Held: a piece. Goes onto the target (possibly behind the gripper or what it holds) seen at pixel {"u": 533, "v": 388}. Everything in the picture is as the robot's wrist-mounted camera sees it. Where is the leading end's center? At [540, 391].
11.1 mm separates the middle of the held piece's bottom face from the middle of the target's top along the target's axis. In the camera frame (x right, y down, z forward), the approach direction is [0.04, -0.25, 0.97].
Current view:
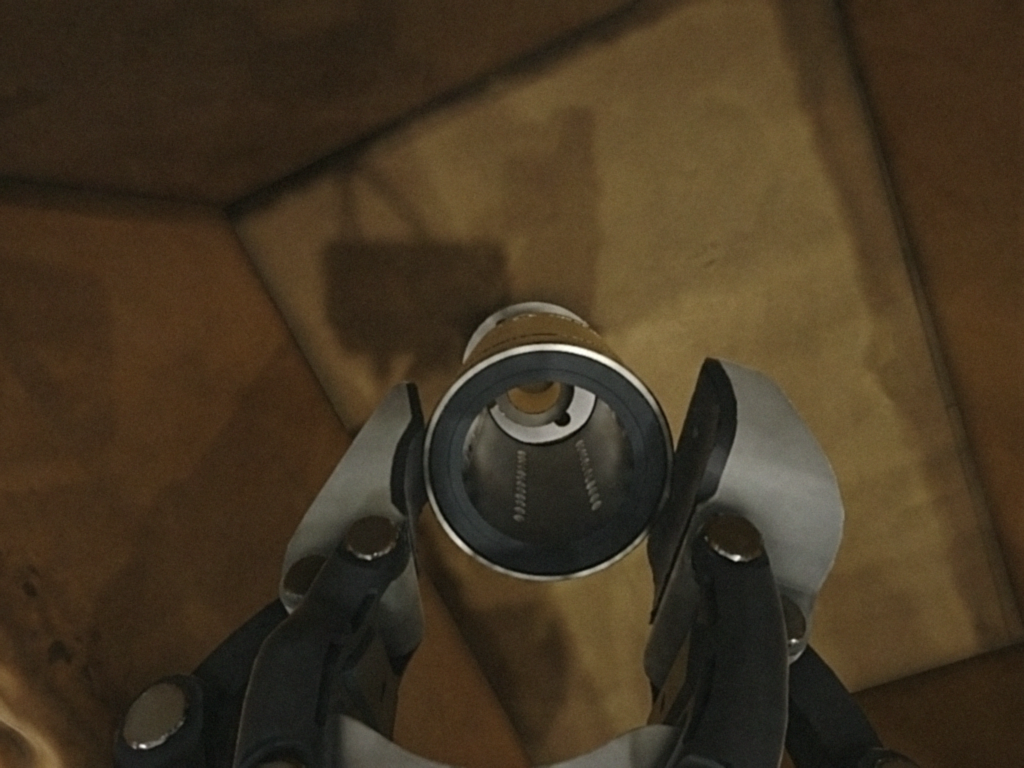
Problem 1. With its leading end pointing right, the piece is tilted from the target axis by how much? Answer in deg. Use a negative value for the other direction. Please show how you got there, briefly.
Leading end at [540, 391]
50 mm back along its center line: [544, 437]
If it were straight, that would be at [542, 447]
The difference has a component of 2.1 px right
At about 4.23 px/mm, that's 2.1 / 4.23 = 0.5 mm
Its back end leans asin(0.5 / 50) = 1° that way, so its leading end points left
Answer: -1

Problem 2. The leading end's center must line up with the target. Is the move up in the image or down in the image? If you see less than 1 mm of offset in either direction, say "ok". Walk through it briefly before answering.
Leading end at [540, 391], target at [533, 388]
Gap along the axis ≈ 11.1 mm
Pushed straight on, it lands at [540, 382]
Its miss has a component of 5.6 px up in the image
Scale that way ≈ 2.82 px/mm
Offset = 5.6 / 2.82 = 2.0 mm
Answer: down

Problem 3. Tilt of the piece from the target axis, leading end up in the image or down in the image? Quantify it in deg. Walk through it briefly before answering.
Leading end at [540, 391]
50 mm back along its center line: [544, 437]
If it were straight, that would be at [542, 447]
The difference has a component of 9.7 px up in the image
At about 3.98 px/mm, that's 9.7 / 3.98 = 2.4 mm
Its back end leans asin(2.4 / 50) = 3° that way, so its leading end points down in the image
Answer: down, 3°

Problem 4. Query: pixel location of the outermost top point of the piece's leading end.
[541, 311]

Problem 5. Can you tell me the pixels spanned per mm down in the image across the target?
2.8

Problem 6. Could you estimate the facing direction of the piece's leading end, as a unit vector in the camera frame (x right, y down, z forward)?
[0.03, -0.21, 0.98]

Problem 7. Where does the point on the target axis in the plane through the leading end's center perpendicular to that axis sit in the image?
[533, 397]
